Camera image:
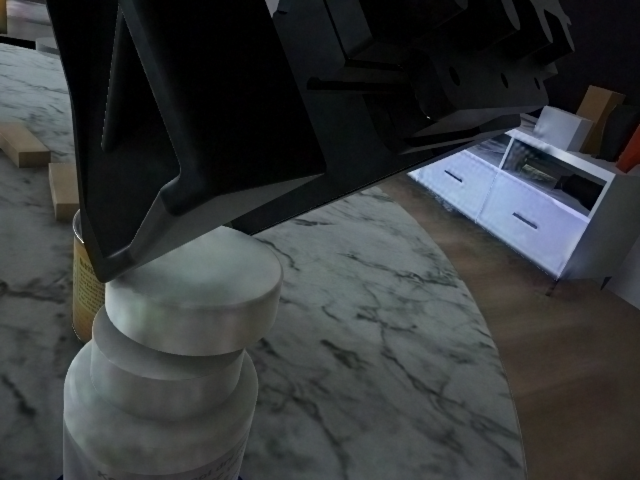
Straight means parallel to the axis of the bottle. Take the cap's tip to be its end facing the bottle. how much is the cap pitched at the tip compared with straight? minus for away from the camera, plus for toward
+2°
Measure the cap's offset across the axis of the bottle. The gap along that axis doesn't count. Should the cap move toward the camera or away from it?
toward
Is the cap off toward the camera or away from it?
away
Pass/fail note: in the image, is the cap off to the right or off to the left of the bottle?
Off to the right
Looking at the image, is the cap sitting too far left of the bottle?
No
